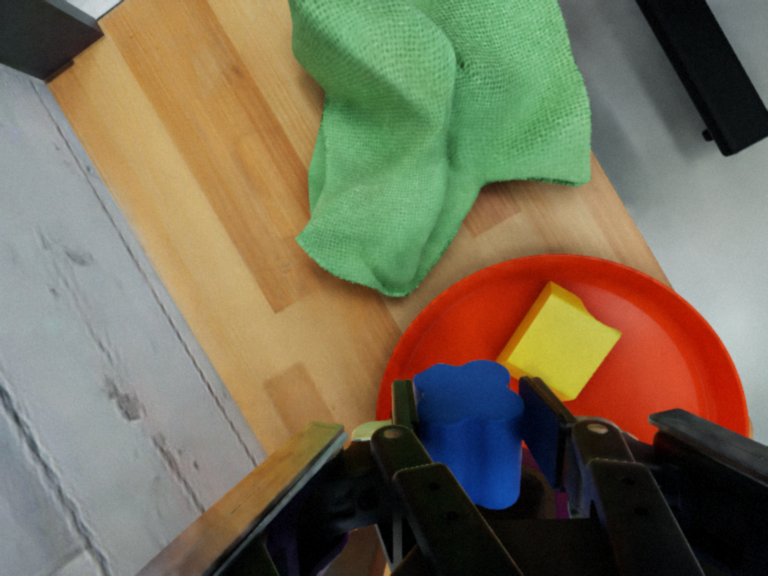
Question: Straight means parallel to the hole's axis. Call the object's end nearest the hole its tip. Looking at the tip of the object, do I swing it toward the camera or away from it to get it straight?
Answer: Toward
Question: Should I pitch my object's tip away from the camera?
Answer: No.
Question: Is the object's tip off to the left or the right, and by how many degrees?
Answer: The right, 9°
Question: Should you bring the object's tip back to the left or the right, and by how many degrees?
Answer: The left, 9°
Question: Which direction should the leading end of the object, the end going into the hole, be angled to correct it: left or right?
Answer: left
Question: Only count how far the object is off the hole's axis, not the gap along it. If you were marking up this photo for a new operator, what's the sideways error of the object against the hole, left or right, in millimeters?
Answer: Left, 12.4 mm
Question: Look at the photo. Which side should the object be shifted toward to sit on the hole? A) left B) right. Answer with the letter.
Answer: B
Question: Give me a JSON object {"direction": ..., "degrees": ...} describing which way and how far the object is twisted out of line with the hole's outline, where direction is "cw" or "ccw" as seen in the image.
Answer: {"direction": "ccw", "degrees": 19}
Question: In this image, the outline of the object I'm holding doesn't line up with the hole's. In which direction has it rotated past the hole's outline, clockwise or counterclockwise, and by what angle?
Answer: Counterclockwise, 19°.
